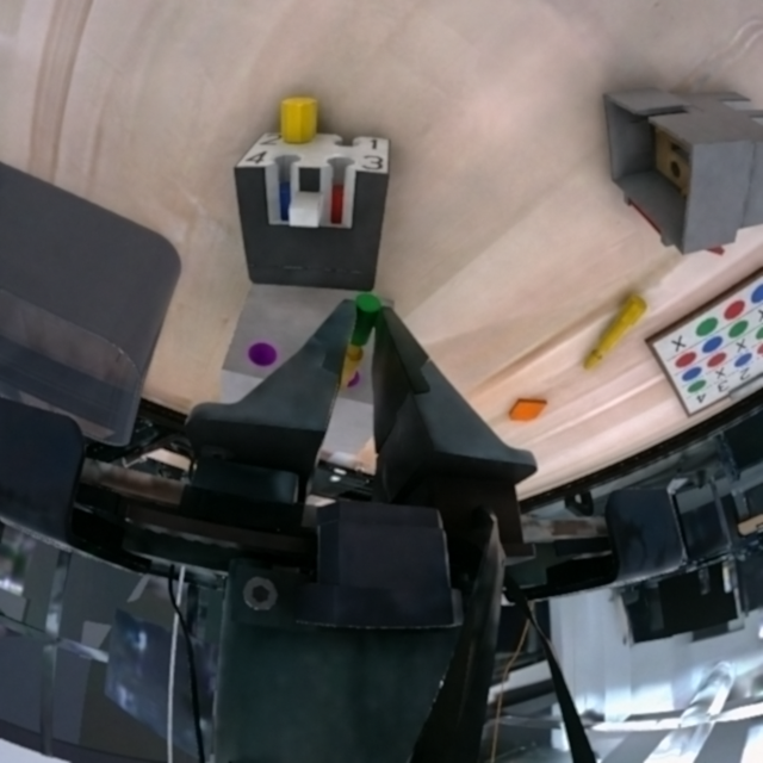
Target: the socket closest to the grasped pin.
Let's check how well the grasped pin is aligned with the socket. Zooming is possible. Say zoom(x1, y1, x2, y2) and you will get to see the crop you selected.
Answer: zoom(280, 340, 400, 460)
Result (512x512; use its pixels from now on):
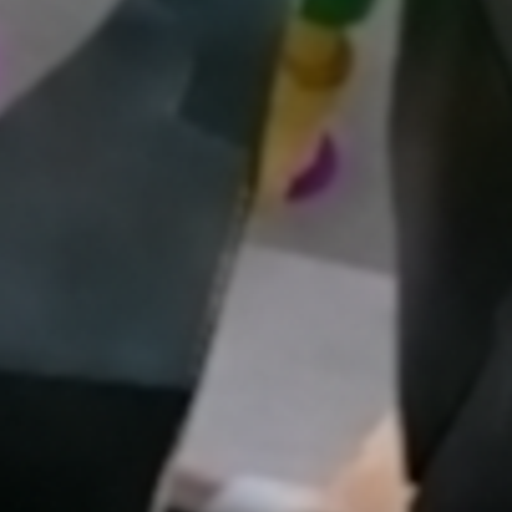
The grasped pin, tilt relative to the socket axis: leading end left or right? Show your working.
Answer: Leading end at (258, 208)
30 mm back along its center line: (313, 34)
If it were straight, that would be at (347, 45)
The difference has a component of 36.0 px left
At about 10.56 px/mm, that's 36.0 / 10.56 = 3.4 mm
Its rear end leans asin(3.4 / 30) = 7° that way, so its leading end points right
=> right
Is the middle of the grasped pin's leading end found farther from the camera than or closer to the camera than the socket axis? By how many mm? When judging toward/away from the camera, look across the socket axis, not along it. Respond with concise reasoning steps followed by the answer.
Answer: Leading end at (258, 208), socket at (278, 148)
Gap along the axis ≈ 0.8 mm
Pushed straight in, it lands at (256, 212)
Its miss has a component of 66.6 px closer to the camera
Scale that way ≈ 7.21 px/mm
Offset = 66.6 / 7.21 = 9.2 mm
=> closer, 9.2 mm
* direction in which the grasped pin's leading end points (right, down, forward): [-0.25, 0.56, 0.79]
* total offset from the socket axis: 9.3 mm
